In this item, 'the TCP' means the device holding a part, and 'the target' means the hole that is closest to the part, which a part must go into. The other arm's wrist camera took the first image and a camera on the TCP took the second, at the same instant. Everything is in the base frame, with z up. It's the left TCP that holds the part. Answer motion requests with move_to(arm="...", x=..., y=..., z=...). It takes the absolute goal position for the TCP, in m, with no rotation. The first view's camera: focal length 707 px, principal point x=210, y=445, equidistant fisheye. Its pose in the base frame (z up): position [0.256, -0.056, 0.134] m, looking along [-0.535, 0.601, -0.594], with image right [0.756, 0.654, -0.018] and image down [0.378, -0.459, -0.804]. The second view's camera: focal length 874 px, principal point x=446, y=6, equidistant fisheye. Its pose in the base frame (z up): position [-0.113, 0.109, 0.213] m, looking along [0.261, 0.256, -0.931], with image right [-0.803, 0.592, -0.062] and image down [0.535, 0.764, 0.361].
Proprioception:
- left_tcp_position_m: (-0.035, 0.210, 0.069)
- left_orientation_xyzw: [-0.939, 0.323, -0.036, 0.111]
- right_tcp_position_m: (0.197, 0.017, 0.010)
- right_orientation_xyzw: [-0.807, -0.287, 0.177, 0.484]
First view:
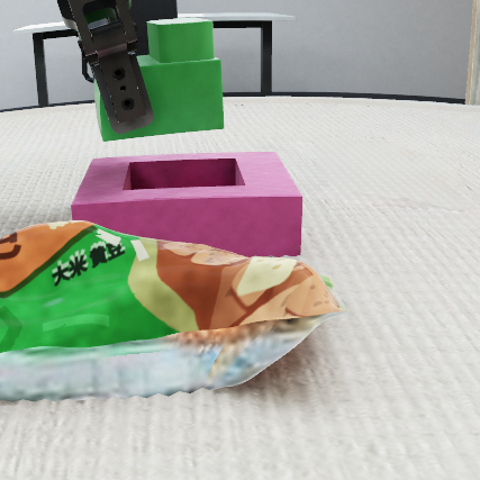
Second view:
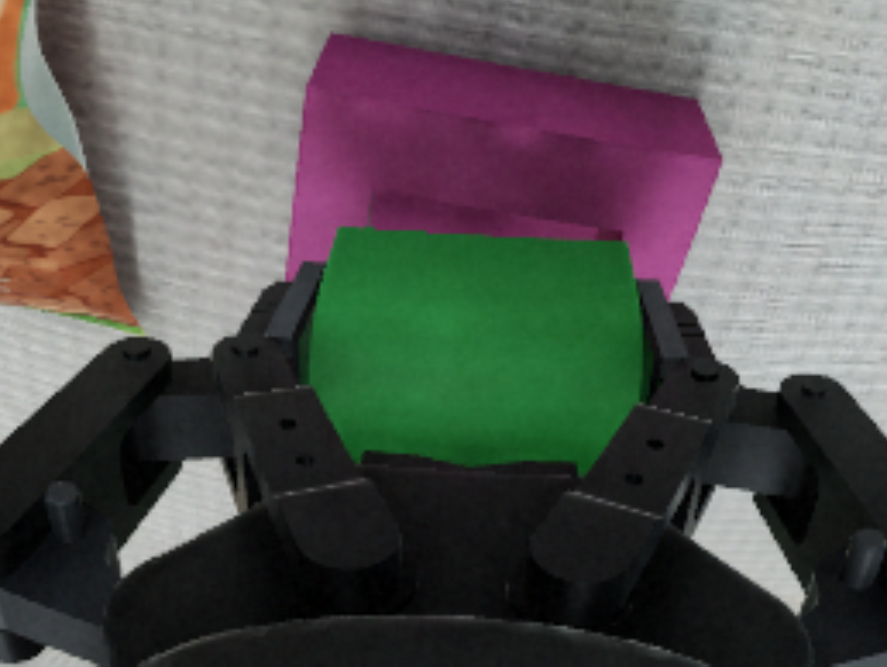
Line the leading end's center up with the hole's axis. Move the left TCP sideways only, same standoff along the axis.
move_to(arm="left", x=-0.026, y=0.220, z=0.069)
